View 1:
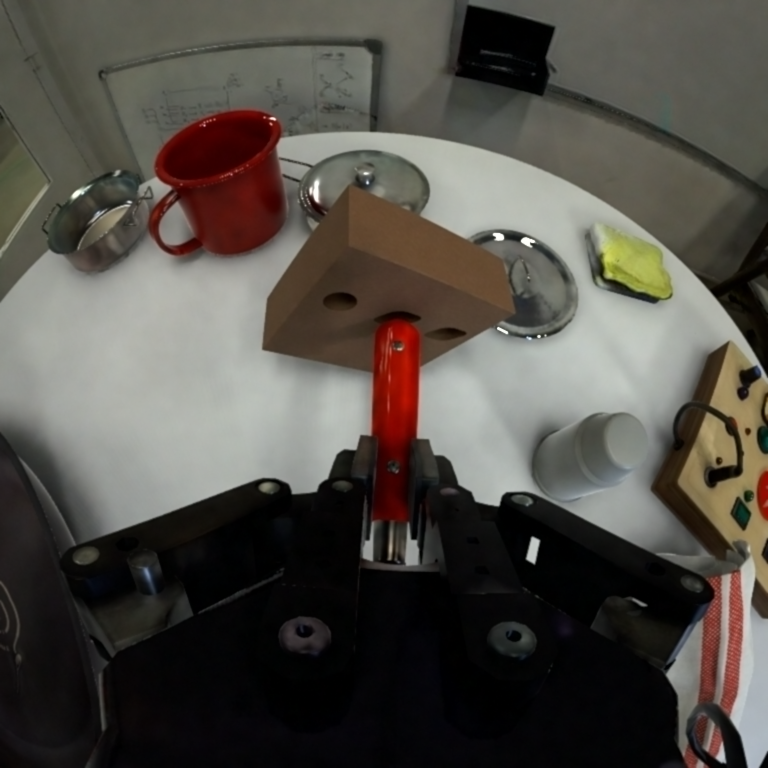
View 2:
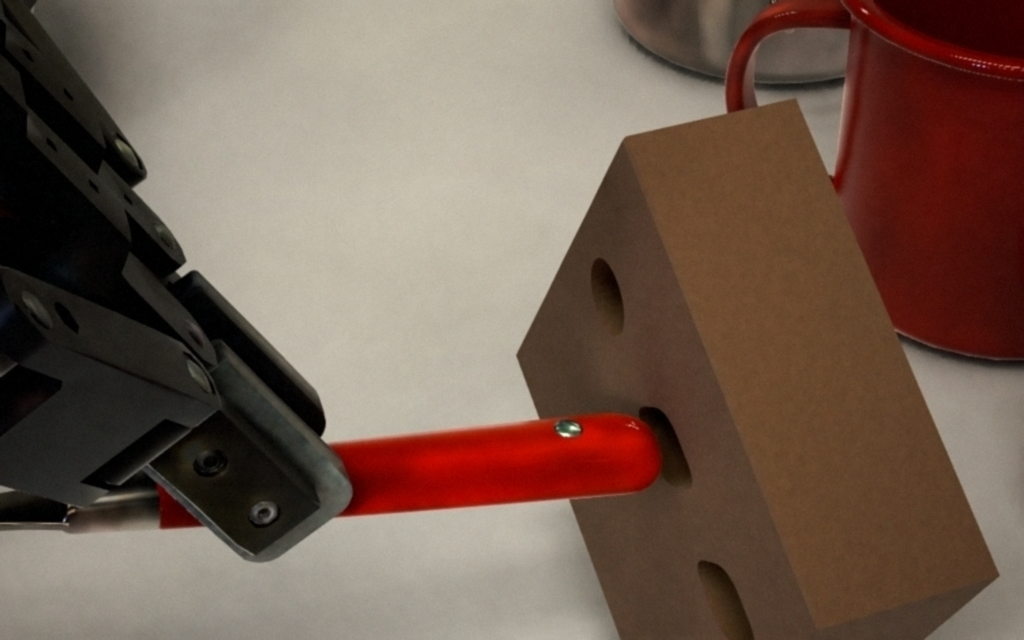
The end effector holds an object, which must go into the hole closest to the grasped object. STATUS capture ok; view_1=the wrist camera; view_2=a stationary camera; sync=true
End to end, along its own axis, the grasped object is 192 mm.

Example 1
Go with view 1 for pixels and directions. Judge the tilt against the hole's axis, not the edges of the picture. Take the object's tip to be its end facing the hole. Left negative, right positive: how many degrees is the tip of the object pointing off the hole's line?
5°
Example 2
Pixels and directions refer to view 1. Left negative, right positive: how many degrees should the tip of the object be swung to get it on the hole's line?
-5°
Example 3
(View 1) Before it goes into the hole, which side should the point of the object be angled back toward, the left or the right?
It should be angled back toward the left.
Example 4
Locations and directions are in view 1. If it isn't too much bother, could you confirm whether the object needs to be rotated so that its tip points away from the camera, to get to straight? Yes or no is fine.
No
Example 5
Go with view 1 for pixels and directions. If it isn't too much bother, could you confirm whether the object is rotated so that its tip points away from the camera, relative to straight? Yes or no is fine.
Yes
